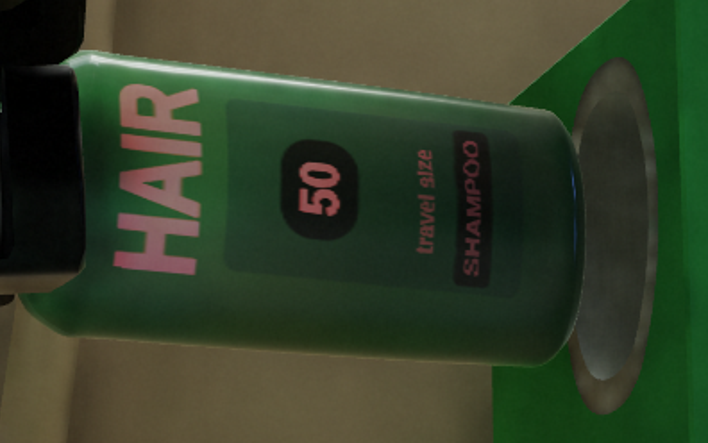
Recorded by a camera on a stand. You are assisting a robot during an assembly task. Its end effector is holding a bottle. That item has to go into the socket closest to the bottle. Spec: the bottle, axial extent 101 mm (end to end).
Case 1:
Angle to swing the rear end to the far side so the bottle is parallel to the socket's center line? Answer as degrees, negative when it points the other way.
+1.5
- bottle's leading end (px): x=556, y=239

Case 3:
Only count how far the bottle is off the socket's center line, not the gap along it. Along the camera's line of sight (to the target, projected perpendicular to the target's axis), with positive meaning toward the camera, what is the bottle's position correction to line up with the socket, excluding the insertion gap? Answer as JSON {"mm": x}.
{"mm": 5}
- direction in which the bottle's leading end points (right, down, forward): [0.94, 0.09, 0.33]
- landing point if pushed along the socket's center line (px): x=594, y=243
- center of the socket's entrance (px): x=607, y=234
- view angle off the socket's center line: 66.8°
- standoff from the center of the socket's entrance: 6 mm
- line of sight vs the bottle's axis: 66.4°
